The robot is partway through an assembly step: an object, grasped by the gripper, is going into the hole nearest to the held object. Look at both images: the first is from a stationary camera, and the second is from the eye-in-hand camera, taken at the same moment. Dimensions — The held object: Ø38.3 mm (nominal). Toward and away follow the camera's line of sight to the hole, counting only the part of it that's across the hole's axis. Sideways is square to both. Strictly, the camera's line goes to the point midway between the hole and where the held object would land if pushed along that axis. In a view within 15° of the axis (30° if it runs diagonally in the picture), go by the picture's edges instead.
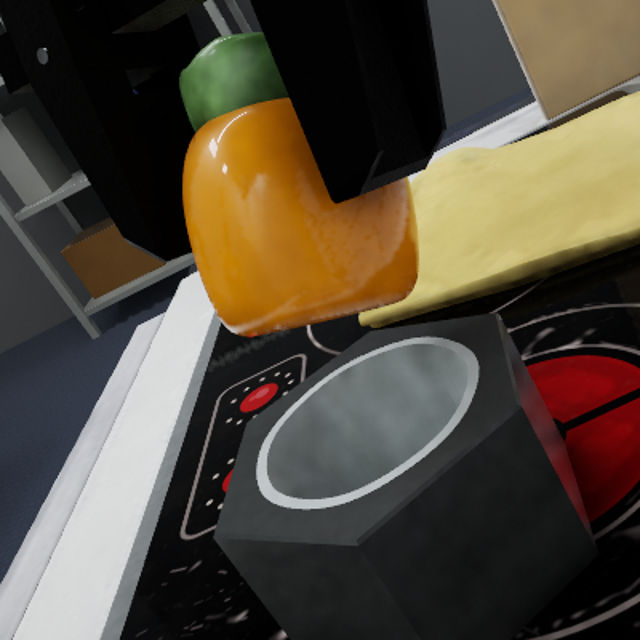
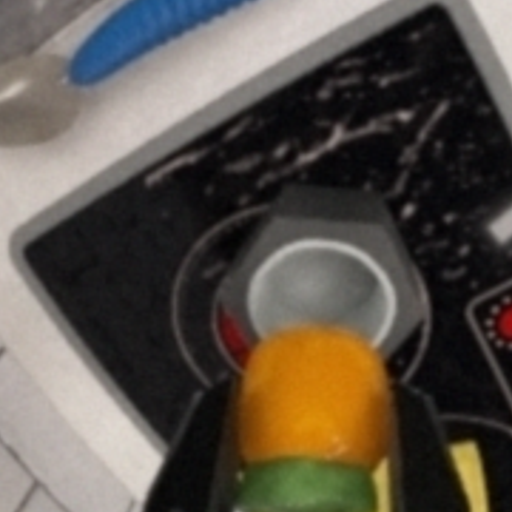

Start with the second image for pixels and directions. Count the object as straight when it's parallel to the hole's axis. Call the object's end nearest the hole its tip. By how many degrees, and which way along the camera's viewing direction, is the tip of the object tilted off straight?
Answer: 30.1° toward the camera
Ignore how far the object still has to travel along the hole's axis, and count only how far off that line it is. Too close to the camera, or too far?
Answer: Too far.
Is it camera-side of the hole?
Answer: No.
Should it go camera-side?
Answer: Yes.
